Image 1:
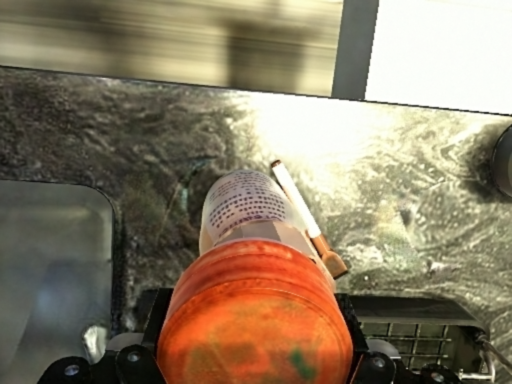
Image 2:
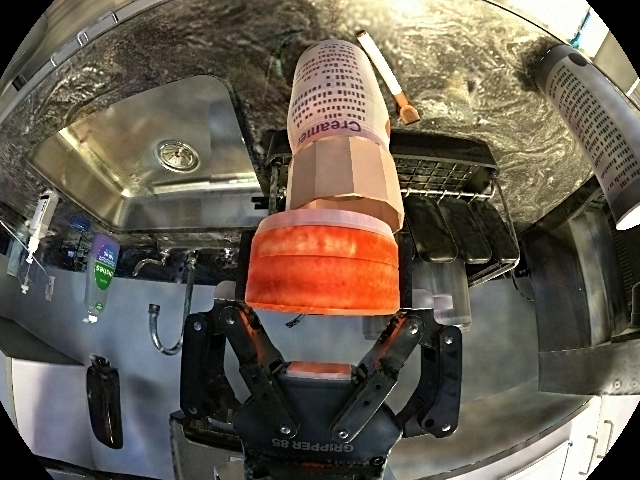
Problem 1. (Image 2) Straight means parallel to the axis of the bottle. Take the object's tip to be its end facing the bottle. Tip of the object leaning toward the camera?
Yes

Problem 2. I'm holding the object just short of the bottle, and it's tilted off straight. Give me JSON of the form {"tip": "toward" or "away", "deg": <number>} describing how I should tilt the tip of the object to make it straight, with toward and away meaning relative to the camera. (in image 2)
{"tip": "away", "deg": 8}

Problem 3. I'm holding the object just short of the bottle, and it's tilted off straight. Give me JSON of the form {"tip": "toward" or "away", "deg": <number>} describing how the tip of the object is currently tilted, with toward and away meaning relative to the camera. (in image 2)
{"tip": "toward", "deg": 8}

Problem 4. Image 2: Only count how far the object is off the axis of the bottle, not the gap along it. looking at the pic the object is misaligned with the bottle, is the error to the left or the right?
to the left

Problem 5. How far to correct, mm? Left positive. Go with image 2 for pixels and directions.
-10.2 mm

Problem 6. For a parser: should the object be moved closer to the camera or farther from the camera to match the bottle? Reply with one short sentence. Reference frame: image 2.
It should be moved farther from the camera.

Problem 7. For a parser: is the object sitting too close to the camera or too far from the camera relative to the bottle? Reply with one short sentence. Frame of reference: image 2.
It is too close to the camera.

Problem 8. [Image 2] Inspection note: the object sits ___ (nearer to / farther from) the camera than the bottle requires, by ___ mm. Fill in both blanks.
Nearer to, 7.4 mm

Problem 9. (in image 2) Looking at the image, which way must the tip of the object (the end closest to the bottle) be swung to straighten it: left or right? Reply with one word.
left

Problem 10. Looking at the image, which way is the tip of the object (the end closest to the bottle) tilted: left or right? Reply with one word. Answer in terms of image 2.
right

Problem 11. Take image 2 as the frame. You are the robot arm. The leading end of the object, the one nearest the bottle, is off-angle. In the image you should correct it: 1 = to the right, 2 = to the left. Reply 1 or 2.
2
